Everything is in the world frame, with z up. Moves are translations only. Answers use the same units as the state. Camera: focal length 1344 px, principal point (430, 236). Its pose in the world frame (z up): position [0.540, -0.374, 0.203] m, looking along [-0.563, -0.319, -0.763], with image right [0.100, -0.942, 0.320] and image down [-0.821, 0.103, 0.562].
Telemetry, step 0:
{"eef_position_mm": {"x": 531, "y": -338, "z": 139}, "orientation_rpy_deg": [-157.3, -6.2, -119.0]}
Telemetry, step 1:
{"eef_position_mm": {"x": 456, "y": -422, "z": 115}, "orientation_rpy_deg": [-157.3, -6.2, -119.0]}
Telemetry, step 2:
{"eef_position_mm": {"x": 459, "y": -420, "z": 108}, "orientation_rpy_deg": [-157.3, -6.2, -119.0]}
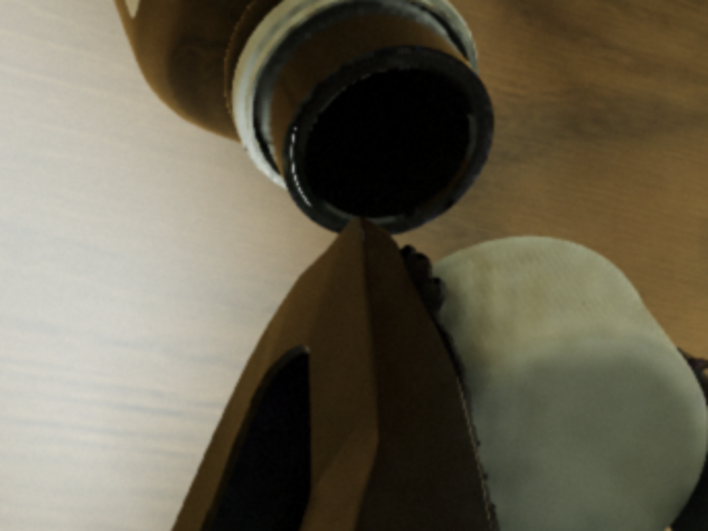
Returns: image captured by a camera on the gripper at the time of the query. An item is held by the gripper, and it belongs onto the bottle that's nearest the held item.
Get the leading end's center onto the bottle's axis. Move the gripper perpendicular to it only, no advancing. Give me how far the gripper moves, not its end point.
{"x": 7, "y": 2, "z": 0}
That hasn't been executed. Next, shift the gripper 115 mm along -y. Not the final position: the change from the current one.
{"x": 0, "y": -115, "z": 0}
